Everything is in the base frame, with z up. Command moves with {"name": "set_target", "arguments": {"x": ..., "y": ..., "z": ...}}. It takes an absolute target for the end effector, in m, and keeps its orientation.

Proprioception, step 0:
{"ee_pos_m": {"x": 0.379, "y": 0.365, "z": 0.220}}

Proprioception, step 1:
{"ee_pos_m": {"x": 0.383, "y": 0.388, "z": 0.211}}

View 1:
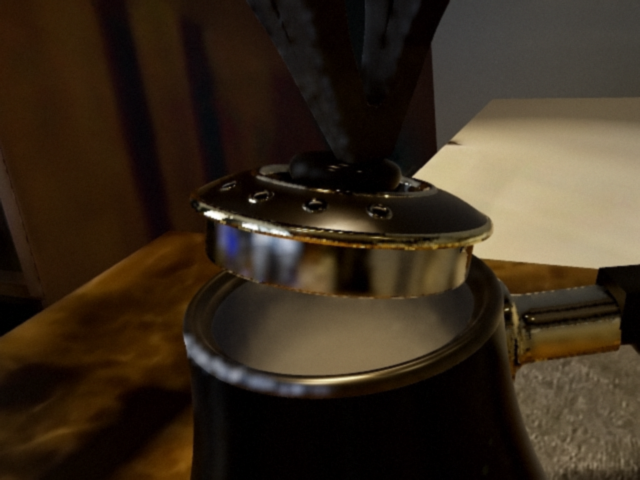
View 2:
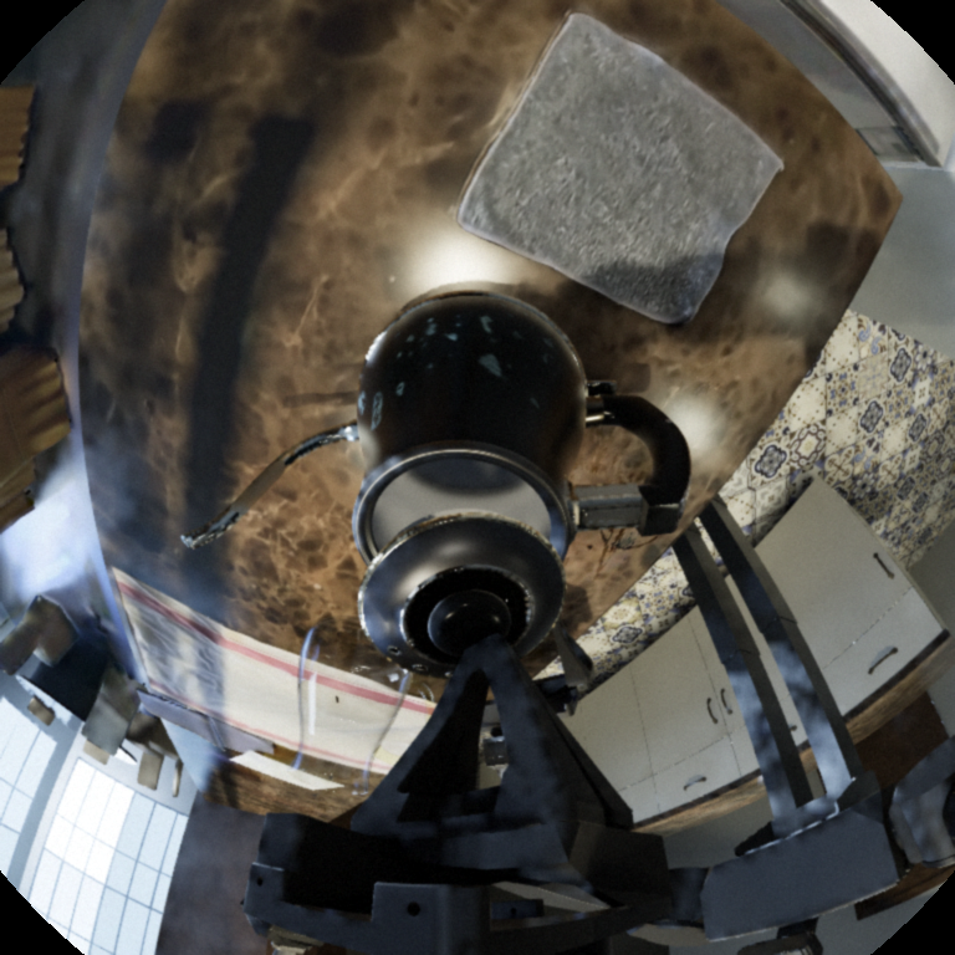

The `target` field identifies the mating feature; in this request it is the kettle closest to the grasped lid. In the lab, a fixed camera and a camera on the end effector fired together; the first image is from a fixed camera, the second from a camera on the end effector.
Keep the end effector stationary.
{"name": "set_target", "arguments": {"x": 0.383, "y": 0.388, "z": 0.211}}
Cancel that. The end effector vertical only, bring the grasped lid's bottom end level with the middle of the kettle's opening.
{"name": "set_target", "arguments": {"x": 0.383, "y": 0.388, "z": 0.197}}
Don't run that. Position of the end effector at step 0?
{"x": 0.379, "y": 0.365, "z": 0.220}
